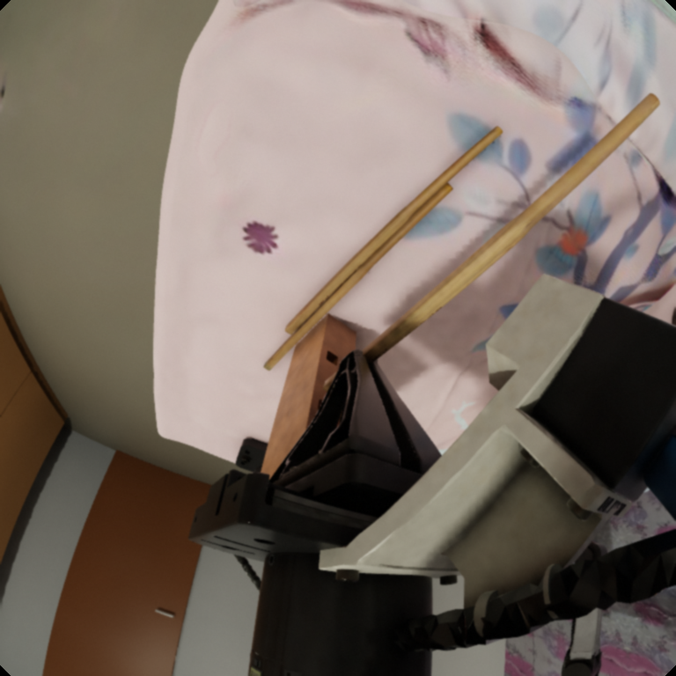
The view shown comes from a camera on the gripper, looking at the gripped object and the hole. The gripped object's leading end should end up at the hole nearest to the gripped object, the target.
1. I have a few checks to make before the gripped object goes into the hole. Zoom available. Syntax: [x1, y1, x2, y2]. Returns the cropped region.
[260, 340, 360, 440]
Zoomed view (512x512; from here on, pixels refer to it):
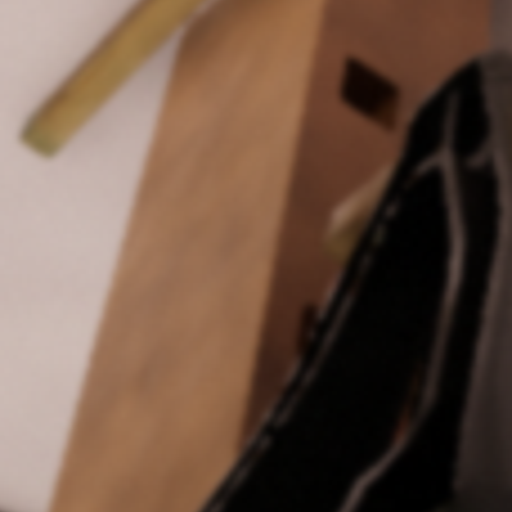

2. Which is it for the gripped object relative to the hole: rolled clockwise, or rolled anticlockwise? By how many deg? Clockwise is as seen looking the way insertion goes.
Clockwise, 7°

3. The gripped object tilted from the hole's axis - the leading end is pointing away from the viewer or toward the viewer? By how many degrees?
Away, 7°

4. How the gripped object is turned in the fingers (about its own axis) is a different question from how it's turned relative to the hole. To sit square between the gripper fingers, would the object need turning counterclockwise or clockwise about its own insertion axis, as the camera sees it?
Counterclockwise
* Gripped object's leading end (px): [348, 246]
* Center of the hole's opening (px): [331, 348]
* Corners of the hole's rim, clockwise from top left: [304, 299], [367, 335], [359, 398], [294, 361]
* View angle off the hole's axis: 48°
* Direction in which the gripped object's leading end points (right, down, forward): [-0.56, 0.54, 0.62]
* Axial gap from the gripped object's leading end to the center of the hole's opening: 11 mm
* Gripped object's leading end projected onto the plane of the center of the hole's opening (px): [289, 292]
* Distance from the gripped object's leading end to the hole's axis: 8 mm
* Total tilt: 7°
